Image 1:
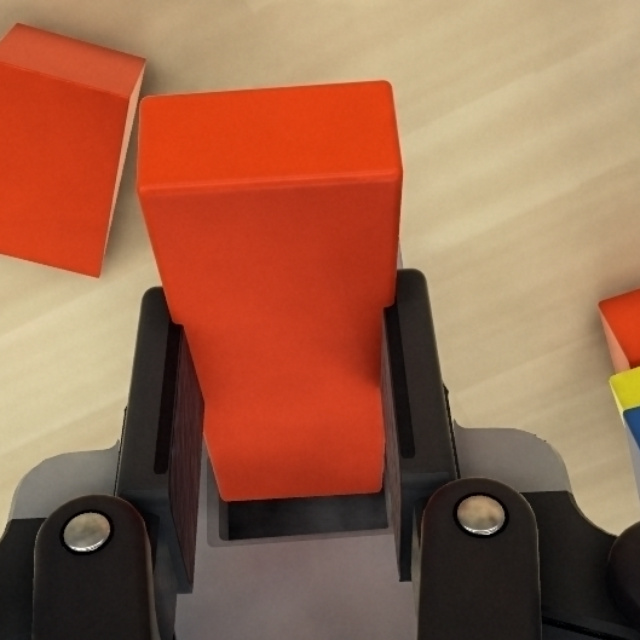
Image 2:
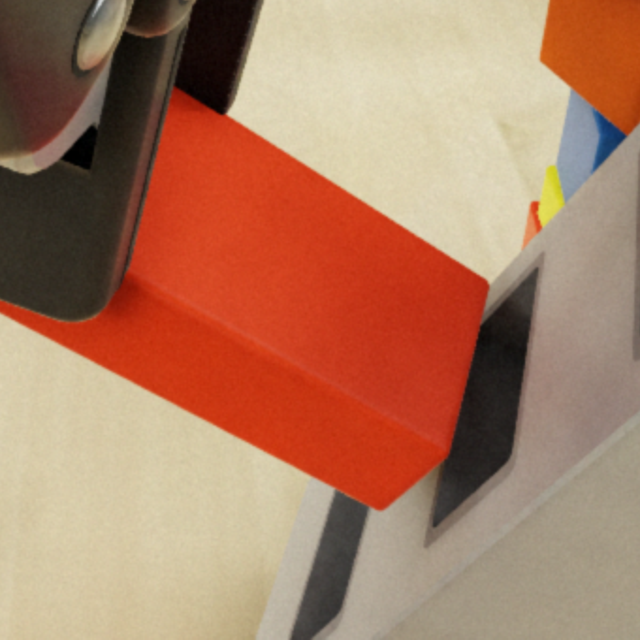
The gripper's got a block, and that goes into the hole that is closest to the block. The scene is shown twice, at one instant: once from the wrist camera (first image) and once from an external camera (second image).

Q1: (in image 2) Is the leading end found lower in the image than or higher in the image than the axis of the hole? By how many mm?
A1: lower, 2.9 mm
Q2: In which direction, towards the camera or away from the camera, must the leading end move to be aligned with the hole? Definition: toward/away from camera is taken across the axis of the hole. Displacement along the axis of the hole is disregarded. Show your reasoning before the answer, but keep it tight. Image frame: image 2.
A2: Image 2: leading end at [441, 391], hole at [488, 388]
Image 1: leading end at [299, 462], hole at [302, 492]
Let g be the gap along the axis, d the offset away from image 2's camera, and s the offset downward in image 2
s ≈ 2.9 mm
In image 2 it looks 5.0 mm out along the axis: 0.95 g + 0.33 d = 5.0
In image 1 it looks 0.4 mm across the axis (right is positive): 0.75 d - 0.66 s = 0.4
Solving: g = 4.2 mm, d = 3.1 mm
So: towards
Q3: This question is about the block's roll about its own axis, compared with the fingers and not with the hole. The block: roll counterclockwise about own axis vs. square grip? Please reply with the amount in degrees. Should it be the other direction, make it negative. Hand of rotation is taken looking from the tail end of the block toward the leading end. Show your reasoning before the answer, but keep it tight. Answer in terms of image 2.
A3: Across its leading end, its midline runs from [415, 489] to [463, 310]
Square in the fingers, that would run from [413, 490] to [464, 309]
So it's rolled about 1° counterclockwise
So: +1
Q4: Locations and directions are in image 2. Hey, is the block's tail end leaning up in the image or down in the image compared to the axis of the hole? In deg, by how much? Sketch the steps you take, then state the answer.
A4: Leading end at [441, 391]
30 mm back along its center line: [224, 265]
If it were straight, that would be at [217, 277]
The difference has a component of 14.0 px up in the image
At about 9.02 px/mm, that's 14.0 / 9.02 = 1.6 mm
Its tail end leans asin(1.6 / 30) = 3° that way, so its leading end points down in the image
So: up, 3°
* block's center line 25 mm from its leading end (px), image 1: [293, 398]
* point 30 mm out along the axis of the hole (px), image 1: [289, 412]
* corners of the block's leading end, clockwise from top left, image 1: [220, 431], [375, 422], [382, 494], [221, 503]
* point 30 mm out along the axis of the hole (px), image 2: [266, 273]
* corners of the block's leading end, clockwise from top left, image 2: [433, 338], [494, 280], [451, 458], [381, 517]
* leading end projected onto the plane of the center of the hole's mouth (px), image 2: [470, 406]
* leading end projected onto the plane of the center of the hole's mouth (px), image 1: [301, 472]
